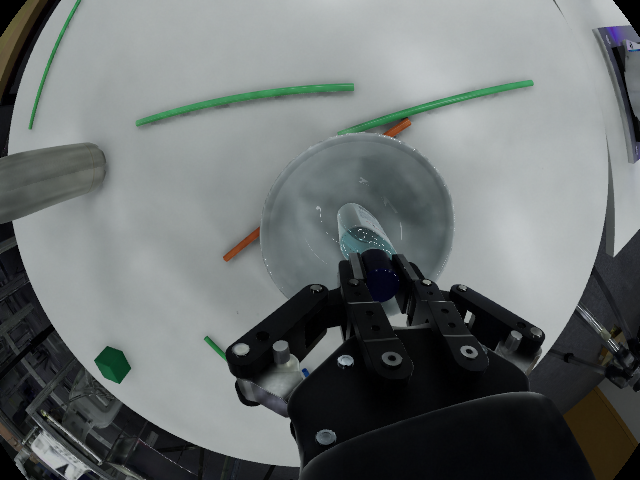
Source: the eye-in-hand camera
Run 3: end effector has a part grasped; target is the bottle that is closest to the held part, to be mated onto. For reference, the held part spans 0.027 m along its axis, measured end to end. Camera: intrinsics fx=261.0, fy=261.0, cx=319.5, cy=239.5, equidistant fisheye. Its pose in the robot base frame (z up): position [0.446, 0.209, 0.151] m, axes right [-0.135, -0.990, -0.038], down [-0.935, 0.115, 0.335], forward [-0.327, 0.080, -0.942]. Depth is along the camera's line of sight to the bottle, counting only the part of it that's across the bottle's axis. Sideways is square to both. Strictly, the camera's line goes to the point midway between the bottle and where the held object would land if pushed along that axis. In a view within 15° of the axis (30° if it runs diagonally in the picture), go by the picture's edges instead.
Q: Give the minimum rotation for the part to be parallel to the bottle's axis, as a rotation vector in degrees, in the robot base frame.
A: [0, 5, 0]

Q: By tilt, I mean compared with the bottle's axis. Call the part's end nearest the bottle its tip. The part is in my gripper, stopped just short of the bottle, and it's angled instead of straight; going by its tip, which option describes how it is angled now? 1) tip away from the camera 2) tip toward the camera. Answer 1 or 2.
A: 2

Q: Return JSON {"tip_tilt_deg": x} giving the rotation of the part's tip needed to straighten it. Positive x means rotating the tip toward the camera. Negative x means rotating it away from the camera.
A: {"tip_tilt_deg": -5}

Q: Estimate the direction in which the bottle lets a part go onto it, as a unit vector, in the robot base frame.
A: [0.00, 0.00, -1.00]

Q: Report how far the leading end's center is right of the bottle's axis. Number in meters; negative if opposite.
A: -0.0007

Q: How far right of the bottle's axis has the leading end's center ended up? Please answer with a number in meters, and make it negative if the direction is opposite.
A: -0.0007
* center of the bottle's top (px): [371, 257]
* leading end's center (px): [372, 264]
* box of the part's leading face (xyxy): [355, 248, 390, 279]
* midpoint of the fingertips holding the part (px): [373, 267]
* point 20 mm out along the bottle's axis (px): [375, 269]
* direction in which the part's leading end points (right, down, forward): [0.02, -0.42, 0.91]
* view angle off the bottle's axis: 25 degrees
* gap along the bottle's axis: 0.0110 m
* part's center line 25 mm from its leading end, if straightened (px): [379, 282]
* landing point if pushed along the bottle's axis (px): [370, 257]
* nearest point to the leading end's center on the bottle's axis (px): [373, 263]
